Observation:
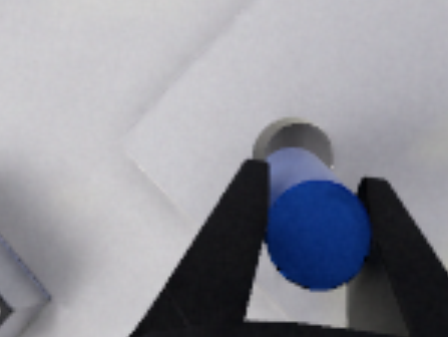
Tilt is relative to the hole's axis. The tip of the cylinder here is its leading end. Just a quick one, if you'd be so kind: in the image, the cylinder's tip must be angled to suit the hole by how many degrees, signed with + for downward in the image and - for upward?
+9°

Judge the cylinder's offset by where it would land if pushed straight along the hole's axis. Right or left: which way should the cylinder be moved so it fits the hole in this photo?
left

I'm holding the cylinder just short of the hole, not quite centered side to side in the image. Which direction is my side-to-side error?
Rightward.

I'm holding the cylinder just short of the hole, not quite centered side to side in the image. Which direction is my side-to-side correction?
Leftward.

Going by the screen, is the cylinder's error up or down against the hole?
The error is down on the screen.

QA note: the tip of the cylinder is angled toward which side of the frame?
Left

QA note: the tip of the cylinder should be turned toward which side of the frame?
Right

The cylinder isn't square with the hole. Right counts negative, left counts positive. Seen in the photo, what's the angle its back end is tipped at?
-12°
